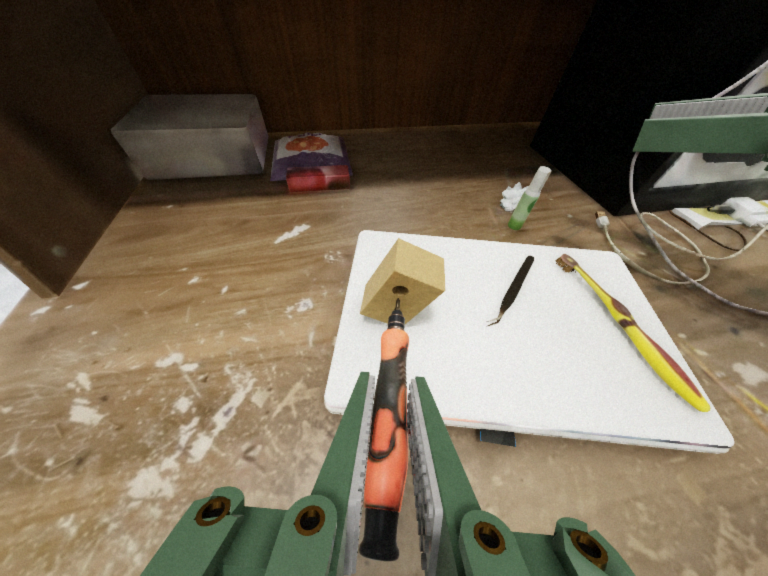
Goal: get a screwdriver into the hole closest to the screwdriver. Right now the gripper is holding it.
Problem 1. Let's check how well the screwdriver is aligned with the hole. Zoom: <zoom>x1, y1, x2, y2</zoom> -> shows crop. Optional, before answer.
<zoom>340, 260, 440, 360</zoom>
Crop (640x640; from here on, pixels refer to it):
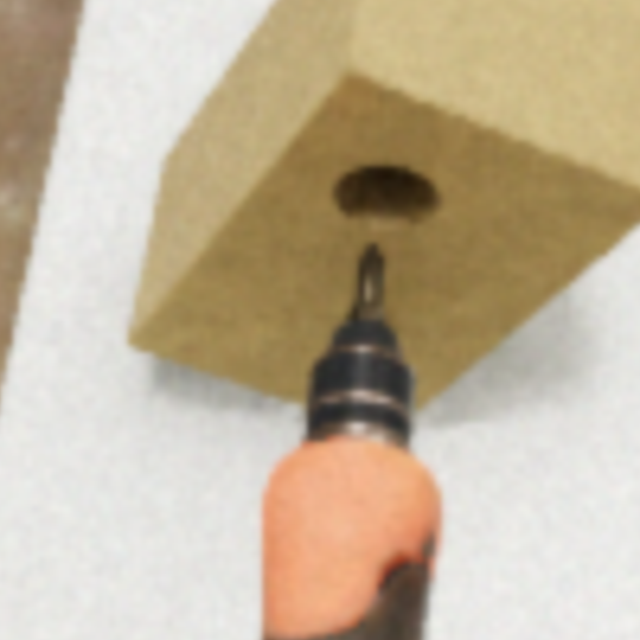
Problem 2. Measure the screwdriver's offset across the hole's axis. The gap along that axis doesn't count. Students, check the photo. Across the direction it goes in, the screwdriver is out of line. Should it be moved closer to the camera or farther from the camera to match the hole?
Closer
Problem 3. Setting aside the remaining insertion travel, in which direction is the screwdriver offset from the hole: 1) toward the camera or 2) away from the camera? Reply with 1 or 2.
2
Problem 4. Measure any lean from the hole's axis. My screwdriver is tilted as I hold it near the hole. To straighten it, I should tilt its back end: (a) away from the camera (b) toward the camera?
a
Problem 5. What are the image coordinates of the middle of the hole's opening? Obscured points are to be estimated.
[386, 198]
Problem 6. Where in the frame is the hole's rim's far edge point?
[383, 229]
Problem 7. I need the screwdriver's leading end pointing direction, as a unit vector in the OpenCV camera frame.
[0.10, -0.74, 0.67]
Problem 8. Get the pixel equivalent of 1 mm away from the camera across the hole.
5.4
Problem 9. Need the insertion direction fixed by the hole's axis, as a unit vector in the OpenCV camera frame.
[0.11, -0.79, 0.61]
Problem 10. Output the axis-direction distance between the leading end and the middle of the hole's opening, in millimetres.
3 mm
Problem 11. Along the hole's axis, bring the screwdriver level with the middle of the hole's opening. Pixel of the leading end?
[375, 220]
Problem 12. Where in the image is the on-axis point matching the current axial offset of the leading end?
[384, 222]
